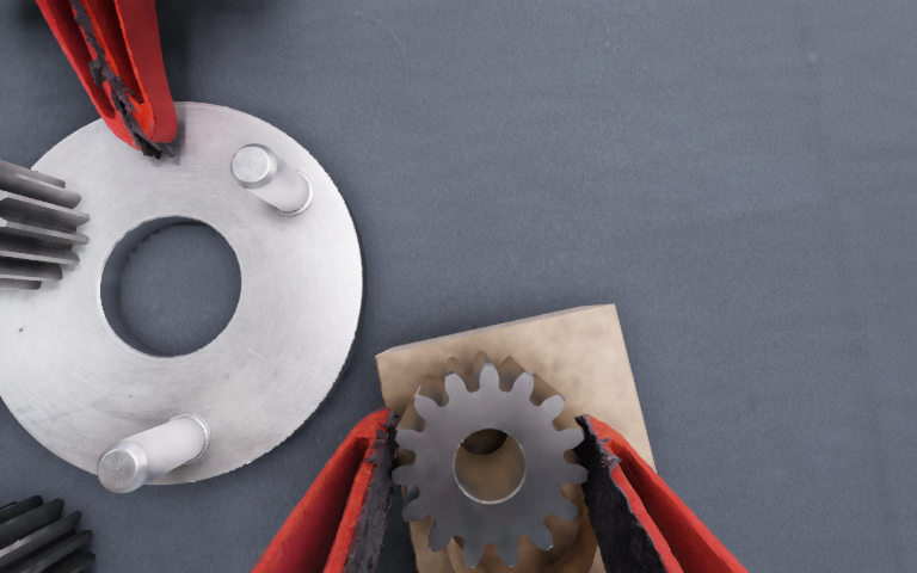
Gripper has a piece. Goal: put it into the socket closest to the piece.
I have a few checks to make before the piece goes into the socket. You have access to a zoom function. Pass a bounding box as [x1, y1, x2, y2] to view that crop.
[190, 43, 720, 573]
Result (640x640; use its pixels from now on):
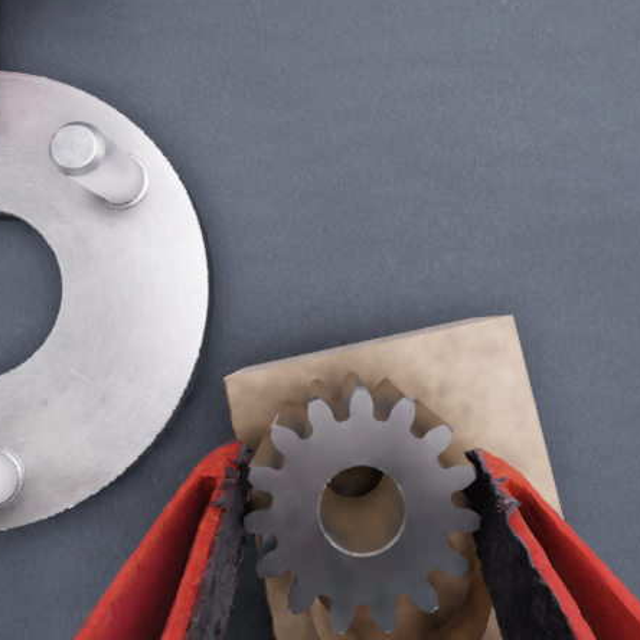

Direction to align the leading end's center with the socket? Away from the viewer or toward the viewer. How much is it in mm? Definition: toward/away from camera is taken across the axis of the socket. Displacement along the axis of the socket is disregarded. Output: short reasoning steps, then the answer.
Leading end at [352, 463], socket at [400, 586]
Gap along the axis ≈ 2.8 mm
Pushed straight in, it lands at [351, 460]
Its miss has a component of 134.7 px toward the viewer
Scale that way ≈ 4.41 px/mm
Offset = 134.7 / 4.41 = 30.5 mm
So: away, 30.5 mm
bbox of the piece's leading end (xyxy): [261, 371, 443, 557]
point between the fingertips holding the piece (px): [354, 473]
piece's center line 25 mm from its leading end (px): [362, 509]
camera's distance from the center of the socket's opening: 12.5 cm
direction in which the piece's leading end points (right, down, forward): [-0.01, 0.06, 1.00]
